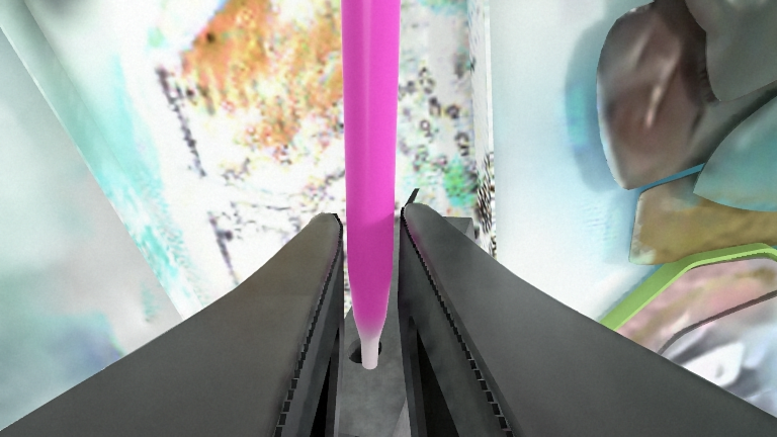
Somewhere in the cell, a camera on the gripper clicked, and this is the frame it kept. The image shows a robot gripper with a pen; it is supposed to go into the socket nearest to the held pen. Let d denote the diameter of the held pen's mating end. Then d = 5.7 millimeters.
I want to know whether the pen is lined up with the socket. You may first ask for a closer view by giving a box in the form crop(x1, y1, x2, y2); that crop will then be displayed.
crop(230, 217, 450, 437)
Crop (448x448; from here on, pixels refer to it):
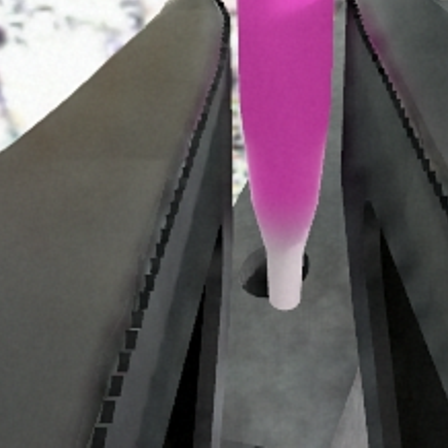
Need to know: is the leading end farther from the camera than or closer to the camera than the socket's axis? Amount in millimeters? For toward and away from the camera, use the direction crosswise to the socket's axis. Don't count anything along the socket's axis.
Closer, 6.8 mm
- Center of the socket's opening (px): (274, 269)
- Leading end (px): (284, 298)
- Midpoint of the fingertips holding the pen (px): (287, 46)
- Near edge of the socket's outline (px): (281, 295)
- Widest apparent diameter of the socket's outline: 73 px
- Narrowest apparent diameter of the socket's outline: 53 px
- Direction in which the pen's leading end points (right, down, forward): [-0.02, 0.84, 0.54]
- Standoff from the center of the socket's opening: 3.1 mm
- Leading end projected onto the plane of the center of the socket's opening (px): (291, 321)
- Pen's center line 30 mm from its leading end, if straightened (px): (204, 24)
